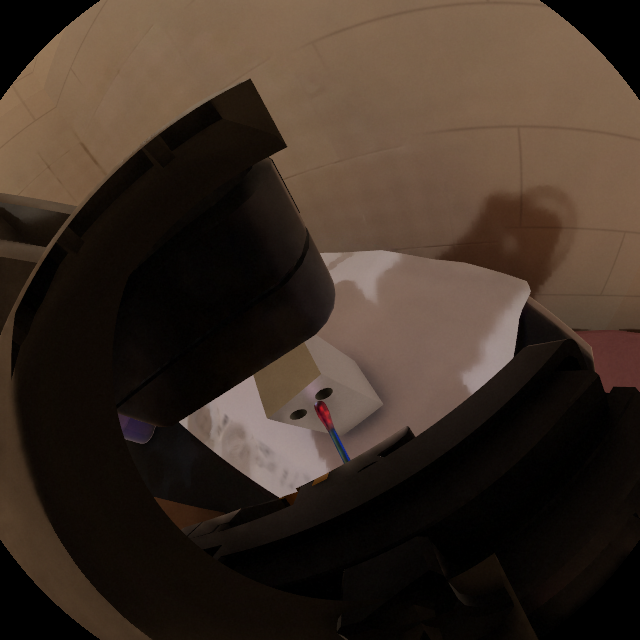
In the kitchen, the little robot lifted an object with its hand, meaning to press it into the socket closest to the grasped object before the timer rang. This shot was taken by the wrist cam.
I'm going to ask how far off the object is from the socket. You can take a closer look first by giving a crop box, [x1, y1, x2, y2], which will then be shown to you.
[270, 360, 370, 460]
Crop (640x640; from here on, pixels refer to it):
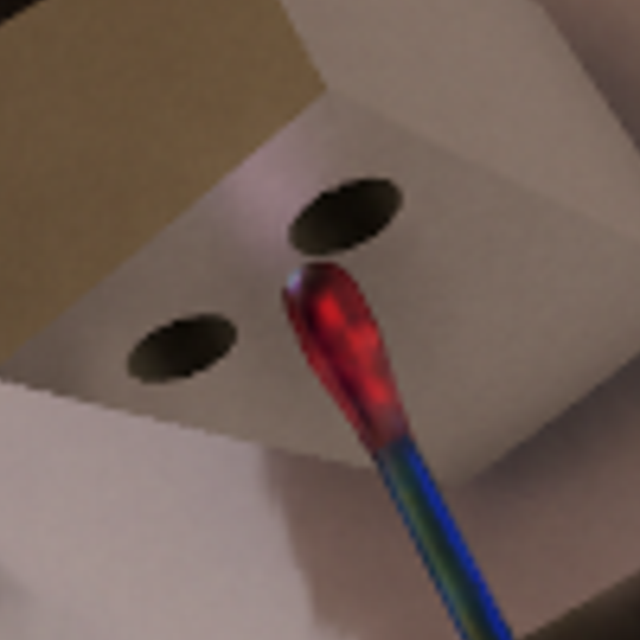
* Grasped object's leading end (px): (306, 268)
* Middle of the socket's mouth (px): (345, 217)
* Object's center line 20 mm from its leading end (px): (406, 475)
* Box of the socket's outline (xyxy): [288, 178, 401, 255]
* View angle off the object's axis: 59°
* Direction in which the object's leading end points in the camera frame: [-0.37, -0.58, 0.72]
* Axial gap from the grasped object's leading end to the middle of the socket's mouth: 1 mm
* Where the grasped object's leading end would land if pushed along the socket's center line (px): (301, 256)
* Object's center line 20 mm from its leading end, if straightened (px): (410, 475)
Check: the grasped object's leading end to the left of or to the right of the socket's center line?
Left
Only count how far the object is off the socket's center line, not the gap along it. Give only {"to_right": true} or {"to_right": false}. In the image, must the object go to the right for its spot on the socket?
{"to_right": true}
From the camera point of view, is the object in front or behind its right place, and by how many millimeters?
Behind, 2 mm
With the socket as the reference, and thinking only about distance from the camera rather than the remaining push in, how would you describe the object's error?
Further from the camera than the target
